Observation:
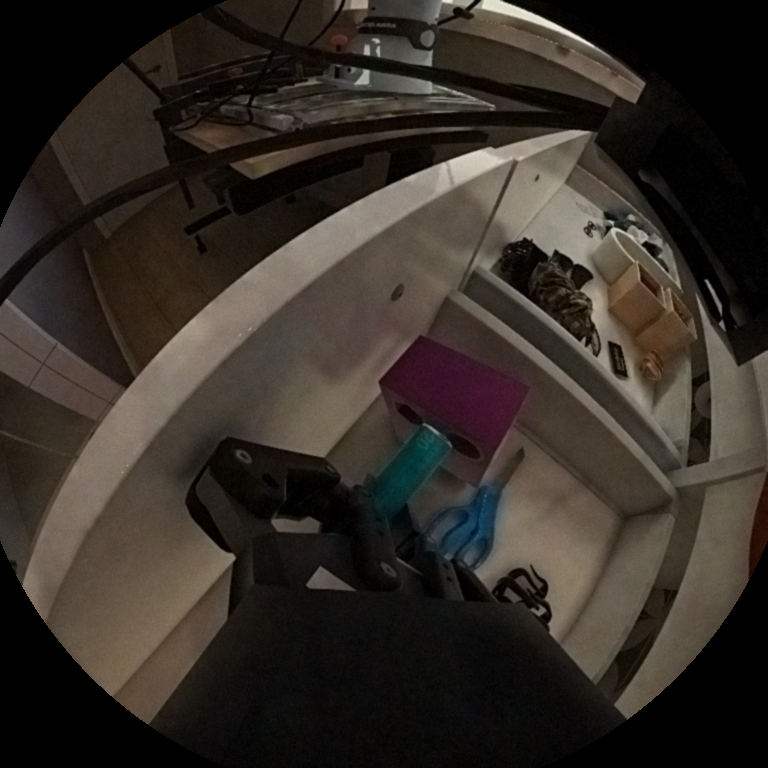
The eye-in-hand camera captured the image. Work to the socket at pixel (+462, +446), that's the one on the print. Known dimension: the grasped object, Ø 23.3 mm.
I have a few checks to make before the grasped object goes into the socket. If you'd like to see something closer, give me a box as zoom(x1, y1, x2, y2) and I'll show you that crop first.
zoom(350, 370, 530, 550)
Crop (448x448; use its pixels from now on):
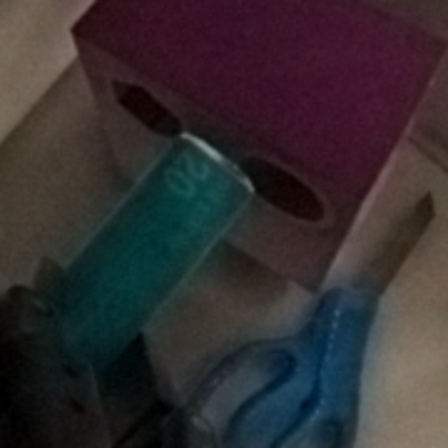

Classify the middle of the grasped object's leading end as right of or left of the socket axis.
Left

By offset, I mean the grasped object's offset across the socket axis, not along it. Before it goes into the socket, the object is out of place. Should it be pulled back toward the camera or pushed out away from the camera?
Pushed out

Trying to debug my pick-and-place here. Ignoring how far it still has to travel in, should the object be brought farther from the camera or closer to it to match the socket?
Farther

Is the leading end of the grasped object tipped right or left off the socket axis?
Right

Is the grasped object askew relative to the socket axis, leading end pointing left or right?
Right

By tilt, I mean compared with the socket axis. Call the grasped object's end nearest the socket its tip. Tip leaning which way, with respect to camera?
Toward the camera.
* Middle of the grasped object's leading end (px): (220, 159)
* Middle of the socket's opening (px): (280, 189)
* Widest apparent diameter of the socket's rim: 103 px
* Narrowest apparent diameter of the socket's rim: 36 px
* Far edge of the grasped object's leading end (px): (219, 164)
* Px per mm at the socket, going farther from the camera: 1.5
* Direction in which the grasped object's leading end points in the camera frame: [0.64, -0.76, 0.12]
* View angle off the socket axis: 70°
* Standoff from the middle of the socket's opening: 3.3 mm
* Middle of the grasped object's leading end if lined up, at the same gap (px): (272, 200)
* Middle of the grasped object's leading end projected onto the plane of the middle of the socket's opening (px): (227, 148)
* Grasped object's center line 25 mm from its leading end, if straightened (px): (157, 242)
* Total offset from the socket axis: 16.4 mm
